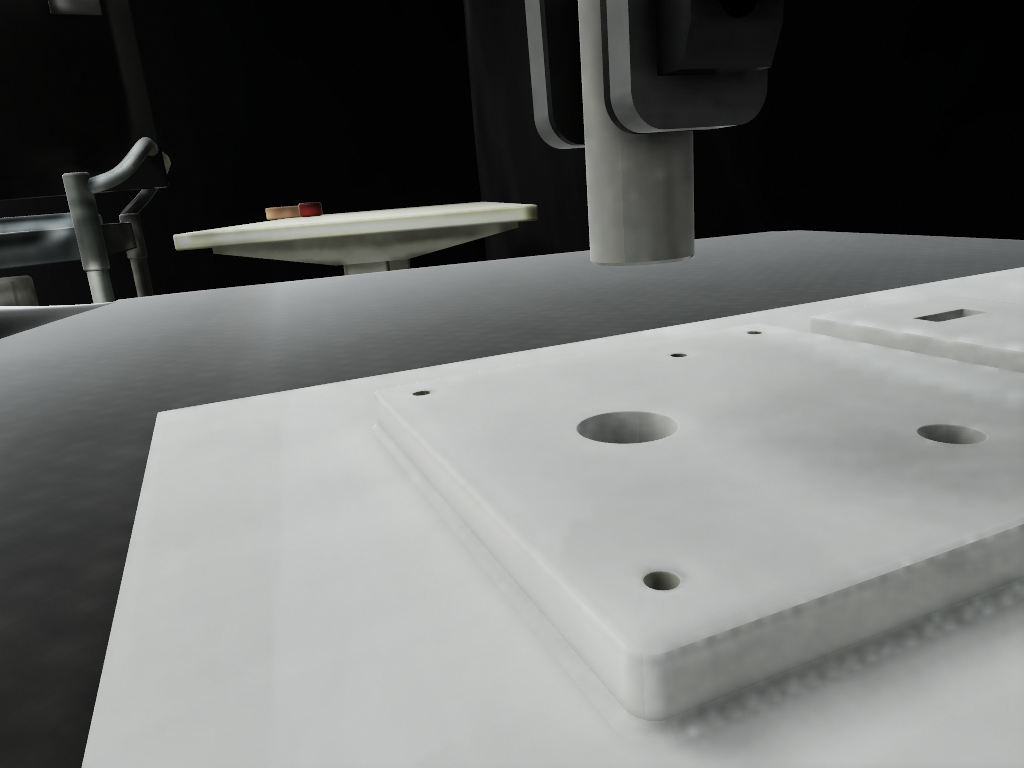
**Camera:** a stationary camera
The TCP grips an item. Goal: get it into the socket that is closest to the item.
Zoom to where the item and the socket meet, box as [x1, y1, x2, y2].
[410, 140, 870, 600]
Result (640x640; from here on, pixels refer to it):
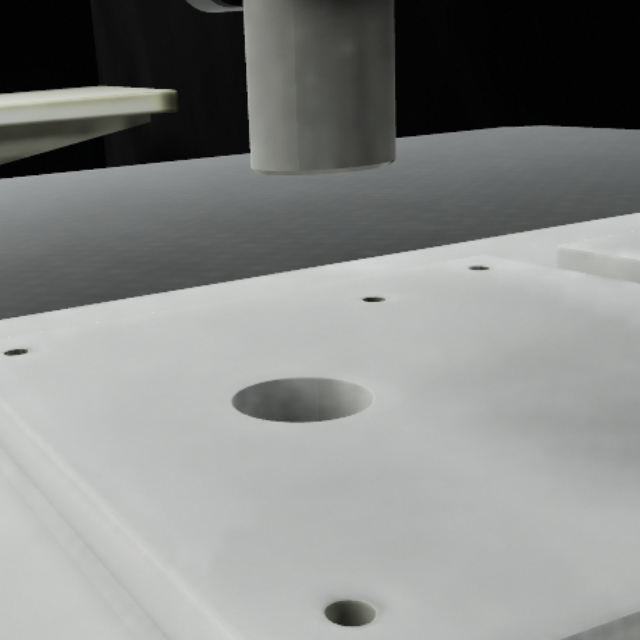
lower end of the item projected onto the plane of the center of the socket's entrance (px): (330, 406)
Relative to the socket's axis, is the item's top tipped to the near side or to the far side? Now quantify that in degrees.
far side, 0.4 degrees
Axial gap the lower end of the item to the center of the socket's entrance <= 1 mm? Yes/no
no
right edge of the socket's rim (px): (373, 395)
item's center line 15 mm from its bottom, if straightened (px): (318, 28)
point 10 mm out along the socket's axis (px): (299, 319)
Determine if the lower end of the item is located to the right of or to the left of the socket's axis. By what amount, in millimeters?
right, 3 mm
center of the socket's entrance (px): (302, 397)
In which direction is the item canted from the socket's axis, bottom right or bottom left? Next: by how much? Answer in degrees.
0.0 degrees
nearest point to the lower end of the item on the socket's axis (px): (293, 165)
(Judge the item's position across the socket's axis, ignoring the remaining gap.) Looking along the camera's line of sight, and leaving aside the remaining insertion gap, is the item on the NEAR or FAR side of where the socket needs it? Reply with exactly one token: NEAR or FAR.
NEAR
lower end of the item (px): (322, 167)
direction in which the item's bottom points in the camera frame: [0.08, 0.97, 0.25]
